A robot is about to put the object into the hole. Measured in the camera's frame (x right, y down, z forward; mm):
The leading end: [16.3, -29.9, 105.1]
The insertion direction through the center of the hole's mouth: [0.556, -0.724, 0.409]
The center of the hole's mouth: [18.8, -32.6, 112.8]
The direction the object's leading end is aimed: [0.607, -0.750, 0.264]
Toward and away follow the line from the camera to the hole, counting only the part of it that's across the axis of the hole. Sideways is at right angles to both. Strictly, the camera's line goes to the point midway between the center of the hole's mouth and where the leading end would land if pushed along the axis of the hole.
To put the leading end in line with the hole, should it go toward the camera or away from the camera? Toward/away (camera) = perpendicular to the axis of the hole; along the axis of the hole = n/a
away
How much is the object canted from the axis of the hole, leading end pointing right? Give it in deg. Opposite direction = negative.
0.8
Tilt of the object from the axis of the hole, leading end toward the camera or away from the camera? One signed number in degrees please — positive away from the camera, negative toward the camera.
-8.9
